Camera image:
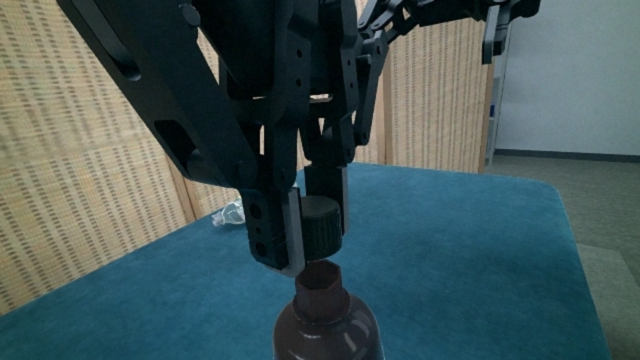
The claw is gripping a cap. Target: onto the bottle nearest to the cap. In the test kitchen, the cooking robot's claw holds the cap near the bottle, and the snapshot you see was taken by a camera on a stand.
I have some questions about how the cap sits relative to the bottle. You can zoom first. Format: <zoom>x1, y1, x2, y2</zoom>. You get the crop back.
<zoom>250, 180, 410, 340</zoom>
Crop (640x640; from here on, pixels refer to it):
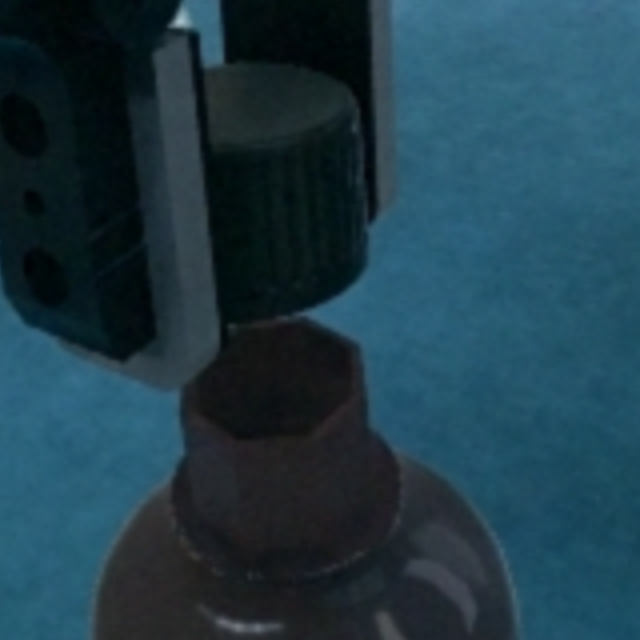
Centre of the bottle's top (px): x=271, y=376
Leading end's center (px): x=242, y=254
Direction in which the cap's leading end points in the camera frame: [0.08, 0.96, 0.27]
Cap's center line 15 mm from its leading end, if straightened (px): x=228, y=143
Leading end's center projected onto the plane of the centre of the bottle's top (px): x=258, y=386
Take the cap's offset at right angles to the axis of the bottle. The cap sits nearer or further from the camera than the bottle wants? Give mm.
Nearer, 1.4 mm.
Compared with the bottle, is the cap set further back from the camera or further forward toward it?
Further forward
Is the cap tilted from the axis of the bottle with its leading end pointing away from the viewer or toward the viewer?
Toward
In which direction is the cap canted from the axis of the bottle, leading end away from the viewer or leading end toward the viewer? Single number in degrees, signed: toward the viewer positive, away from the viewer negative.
4.4
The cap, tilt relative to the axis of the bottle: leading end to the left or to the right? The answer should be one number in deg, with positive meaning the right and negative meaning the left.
-1.3
